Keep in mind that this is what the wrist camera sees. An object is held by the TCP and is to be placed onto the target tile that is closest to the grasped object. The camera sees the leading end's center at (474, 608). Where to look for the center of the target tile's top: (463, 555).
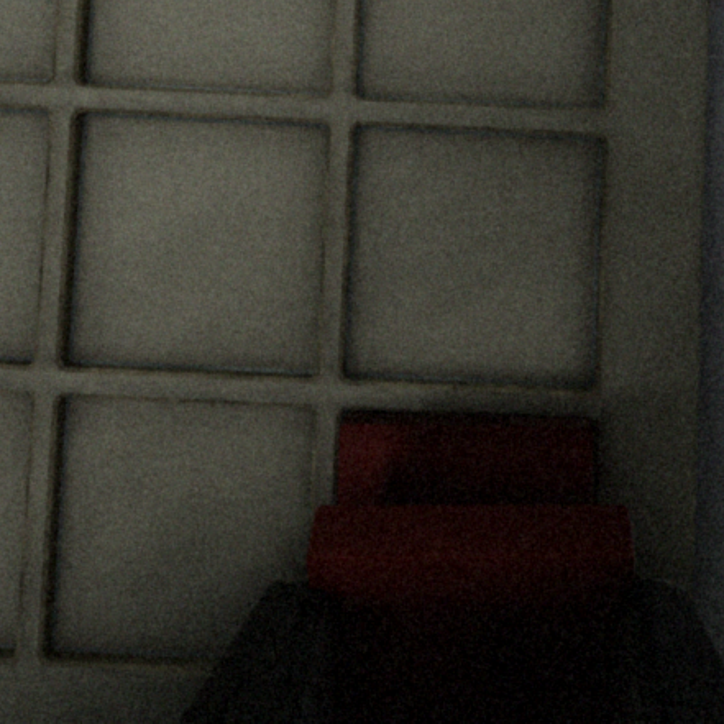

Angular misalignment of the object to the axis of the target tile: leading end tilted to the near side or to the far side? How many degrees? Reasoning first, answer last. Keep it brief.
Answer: Leading end at (474, 608)
10 mm back along its center line: (471, 720)
If it were straight, that would be at (474, 656)
The difference has a component of 72.2 px to the far side
At about 13.47 px/mm, that's 72.2 / 13.47 = 5.4 mm
Its back end leans asin(5.4 / 10) = 33° that way, so its leading end points to the near side
So: near side, 33 deg
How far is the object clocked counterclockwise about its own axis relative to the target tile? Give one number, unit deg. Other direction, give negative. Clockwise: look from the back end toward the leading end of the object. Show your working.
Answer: Across its leading end, its midline runs from (326, 608) to (623, 608)
Matched to the target tile, that would run from (326, 605) to (622, 612)
So it's rolled about 2° counterclockwise
So: 2
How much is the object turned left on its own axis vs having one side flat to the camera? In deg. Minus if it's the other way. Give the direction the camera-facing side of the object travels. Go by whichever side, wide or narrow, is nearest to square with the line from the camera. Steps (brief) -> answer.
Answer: Across its leading end, its midline runs from (326, 608) to (623, 608)
Square to the camera, that would run from (326, 605) to (622, 612)
So it's rolled about 2° left
So: 2
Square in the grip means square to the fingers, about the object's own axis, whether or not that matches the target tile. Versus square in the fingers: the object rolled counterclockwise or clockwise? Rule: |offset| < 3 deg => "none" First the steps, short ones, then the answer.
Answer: Across its leading end, its midline runs from (326, 608) to (623, 608)
Square in the fingers, that would run from (326, 605) to (622, 612)
So it's rolled about 2° counterclockwise
So: none
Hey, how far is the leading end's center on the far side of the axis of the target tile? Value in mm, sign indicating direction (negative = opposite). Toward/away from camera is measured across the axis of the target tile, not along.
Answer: -0.6
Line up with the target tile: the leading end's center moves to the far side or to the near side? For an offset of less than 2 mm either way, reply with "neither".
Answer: neither
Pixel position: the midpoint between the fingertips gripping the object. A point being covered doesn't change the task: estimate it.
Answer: (474, 627)
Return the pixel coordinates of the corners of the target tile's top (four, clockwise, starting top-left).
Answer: (338, 421), (594, 426), (591, 690), (330, 686)
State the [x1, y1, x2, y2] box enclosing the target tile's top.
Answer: [330, 421, 594, 690]
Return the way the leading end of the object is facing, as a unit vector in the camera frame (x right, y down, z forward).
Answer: [0.01, -0.48, 0.88]
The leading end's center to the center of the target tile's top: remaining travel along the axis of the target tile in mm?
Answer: 15.9 mm
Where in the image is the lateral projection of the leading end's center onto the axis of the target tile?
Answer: (461, 615)
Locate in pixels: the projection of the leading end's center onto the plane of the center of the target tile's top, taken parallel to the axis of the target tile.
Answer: (475, 549)
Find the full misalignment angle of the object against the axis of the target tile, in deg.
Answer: 32 deg
